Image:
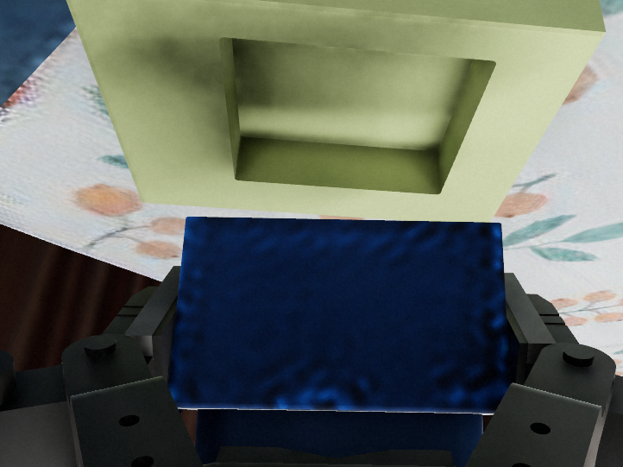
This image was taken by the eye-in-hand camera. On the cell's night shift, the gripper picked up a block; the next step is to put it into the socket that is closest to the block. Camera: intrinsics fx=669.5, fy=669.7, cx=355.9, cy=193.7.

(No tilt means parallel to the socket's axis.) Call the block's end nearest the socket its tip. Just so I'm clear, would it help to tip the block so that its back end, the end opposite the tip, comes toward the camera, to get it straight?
Yes
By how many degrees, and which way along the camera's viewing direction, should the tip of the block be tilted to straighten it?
10° away from the camera
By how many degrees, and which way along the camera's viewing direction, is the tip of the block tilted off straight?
10° toward the camera
